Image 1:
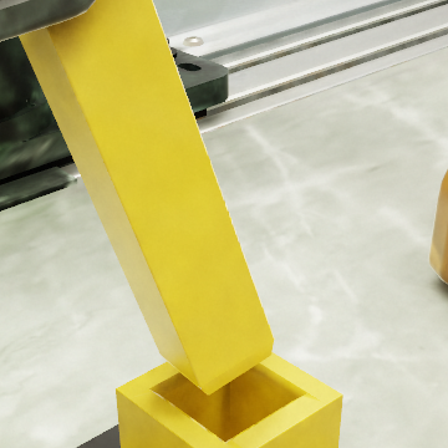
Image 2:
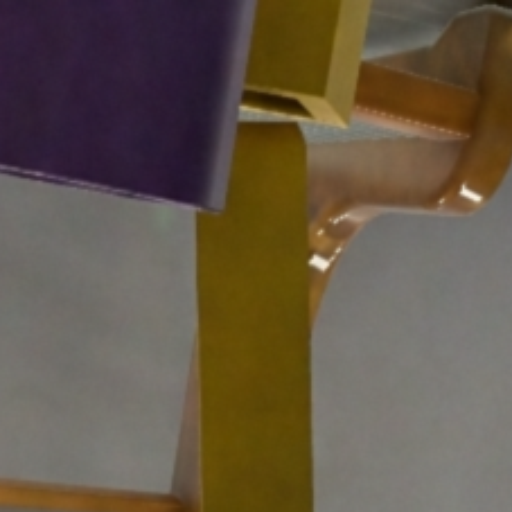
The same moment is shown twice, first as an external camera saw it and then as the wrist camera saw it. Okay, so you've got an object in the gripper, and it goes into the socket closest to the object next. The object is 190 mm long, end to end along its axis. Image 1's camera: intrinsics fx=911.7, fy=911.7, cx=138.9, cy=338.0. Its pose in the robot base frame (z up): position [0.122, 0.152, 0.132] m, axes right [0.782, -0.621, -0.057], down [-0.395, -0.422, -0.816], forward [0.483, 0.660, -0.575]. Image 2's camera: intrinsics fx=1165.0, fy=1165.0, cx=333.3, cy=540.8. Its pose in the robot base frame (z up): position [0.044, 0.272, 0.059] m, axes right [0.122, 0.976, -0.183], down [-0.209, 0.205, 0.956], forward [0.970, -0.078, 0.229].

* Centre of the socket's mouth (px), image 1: [227, 390]
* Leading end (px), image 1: [221, 361]
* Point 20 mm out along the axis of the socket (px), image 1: [227, 284]
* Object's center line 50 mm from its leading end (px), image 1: [102, 67]
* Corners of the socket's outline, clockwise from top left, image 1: [153, 388], [230, 347], [303, 392], [224, 440]
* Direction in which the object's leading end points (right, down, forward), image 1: [0.36, 0.79, 0.50]
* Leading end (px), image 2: [248, 136]
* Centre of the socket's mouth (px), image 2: [239, 97]
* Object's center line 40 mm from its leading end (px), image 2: [254, 444]
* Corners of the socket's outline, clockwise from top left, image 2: [158, 74], [292, 98], [312, 118], [191, 96]
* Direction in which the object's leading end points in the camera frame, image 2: [-0.02, -1.00, 0.00]
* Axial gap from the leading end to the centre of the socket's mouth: 4.5 mm
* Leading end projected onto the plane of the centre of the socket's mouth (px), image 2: [254, 100]
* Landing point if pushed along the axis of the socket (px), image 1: [221, 383]

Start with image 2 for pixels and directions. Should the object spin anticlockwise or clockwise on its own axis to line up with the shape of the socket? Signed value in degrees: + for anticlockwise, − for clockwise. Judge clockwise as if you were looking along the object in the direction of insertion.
+11

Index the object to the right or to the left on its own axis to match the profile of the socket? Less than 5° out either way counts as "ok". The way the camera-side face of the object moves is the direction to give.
Left

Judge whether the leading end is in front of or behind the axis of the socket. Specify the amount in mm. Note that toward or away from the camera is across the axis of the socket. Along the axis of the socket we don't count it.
Behind, 0.1 mm

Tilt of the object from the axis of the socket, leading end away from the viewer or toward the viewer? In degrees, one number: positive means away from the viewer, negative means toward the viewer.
+15

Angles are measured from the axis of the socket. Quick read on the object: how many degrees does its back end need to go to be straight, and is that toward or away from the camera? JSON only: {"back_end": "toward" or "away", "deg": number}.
{"back_end": "away", "deg": 15}

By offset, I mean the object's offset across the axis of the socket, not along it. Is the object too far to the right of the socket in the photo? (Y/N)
Y

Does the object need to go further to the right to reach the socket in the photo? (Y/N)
N

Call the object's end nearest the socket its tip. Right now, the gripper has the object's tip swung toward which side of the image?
Left

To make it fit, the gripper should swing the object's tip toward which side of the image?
Right
